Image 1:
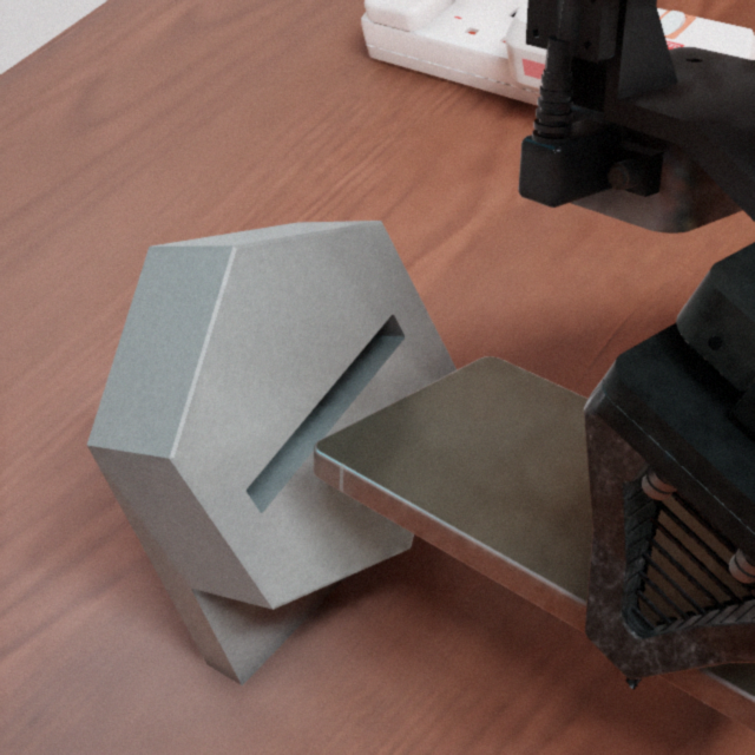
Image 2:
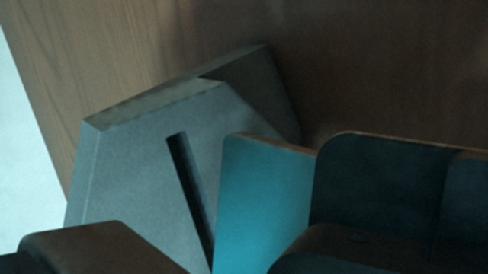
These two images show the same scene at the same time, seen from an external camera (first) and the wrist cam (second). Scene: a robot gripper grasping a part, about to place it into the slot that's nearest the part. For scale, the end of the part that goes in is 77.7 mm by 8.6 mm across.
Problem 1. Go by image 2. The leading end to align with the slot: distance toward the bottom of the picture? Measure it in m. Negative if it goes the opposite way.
+0.004
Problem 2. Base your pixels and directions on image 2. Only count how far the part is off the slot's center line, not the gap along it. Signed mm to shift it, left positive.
-1 mm
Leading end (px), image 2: (222, 220)
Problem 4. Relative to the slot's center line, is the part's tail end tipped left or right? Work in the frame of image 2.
Right
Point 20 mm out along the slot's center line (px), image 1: (379, 414)
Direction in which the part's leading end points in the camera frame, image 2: [-0.69, -0.19, 0.69]
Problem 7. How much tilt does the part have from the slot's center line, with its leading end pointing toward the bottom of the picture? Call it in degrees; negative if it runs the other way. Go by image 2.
-4.2
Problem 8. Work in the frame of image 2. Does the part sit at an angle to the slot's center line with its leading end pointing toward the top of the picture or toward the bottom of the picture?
Up
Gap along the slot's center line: 0.026 m
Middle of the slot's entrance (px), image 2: (201, 211)
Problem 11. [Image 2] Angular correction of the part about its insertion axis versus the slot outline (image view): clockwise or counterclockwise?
counterclockwise
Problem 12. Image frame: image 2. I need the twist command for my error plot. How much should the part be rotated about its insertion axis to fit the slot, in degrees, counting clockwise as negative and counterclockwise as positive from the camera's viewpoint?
21.2°
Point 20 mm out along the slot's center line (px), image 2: (218, 224)
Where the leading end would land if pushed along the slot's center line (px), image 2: (199, 204)
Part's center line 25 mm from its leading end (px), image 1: (469, 442)
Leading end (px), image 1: (402, 408)
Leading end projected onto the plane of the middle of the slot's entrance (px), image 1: (337, 402)
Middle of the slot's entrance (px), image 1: (330, 409)
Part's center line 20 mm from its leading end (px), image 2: (256, 235)
